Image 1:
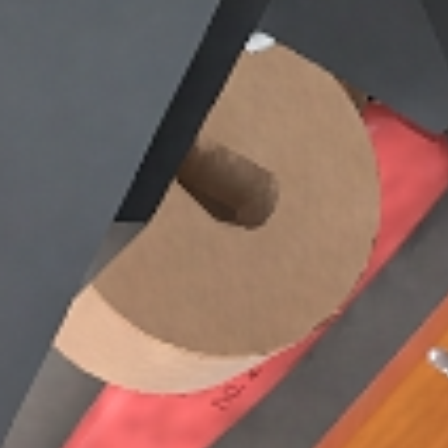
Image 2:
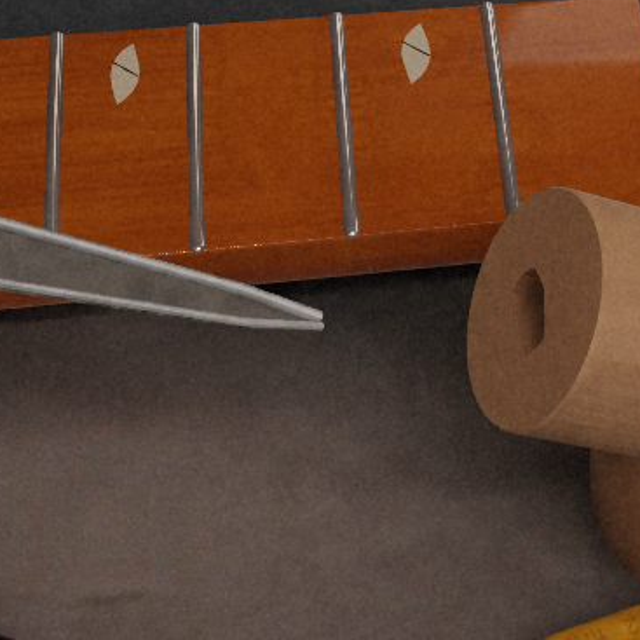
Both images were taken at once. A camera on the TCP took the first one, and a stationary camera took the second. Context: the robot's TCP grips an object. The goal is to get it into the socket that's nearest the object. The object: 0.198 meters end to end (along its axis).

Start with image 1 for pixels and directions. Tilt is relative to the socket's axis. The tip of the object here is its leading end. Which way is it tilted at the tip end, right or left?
right
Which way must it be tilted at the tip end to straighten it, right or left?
left
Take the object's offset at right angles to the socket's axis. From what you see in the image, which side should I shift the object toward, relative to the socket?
The right
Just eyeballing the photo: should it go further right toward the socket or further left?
It should go further right.
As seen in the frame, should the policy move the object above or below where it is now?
Below
